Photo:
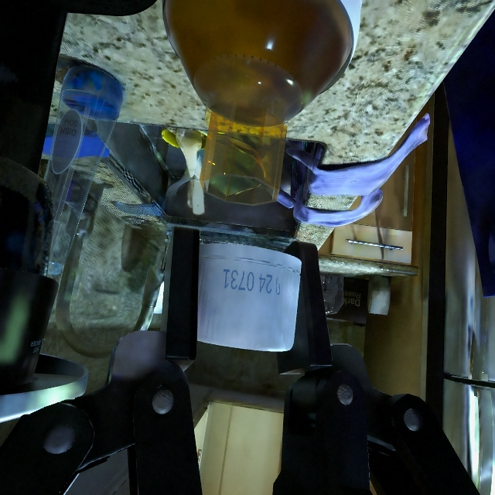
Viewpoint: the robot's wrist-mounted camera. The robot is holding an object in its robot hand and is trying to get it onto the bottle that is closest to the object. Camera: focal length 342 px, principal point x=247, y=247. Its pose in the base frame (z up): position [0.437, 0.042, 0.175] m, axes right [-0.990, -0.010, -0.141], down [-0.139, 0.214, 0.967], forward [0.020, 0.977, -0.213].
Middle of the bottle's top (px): x=239, y=191
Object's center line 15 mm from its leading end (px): x=241, y=307
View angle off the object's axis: 80°
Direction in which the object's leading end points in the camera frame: [0.13, -0.97, 0.20]
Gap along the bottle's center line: 20 mm
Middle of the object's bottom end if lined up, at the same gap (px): x=229, y=254
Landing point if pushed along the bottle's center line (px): x=258, y=190
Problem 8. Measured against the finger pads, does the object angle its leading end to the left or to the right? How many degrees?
Right, 4°
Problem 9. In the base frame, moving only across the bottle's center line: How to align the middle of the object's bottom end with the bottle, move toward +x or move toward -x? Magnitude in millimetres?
+x, 6 mm
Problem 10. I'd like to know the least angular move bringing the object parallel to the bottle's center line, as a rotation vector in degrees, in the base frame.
[1, 1, 0]
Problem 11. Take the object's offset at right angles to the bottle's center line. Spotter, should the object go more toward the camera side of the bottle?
No
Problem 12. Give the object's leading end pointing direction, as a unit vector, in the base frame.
[0.01, -0.02, -1.00]
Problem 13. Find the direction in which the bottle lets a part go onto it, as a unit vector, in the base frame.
[0.00, 0.00, -1.00]
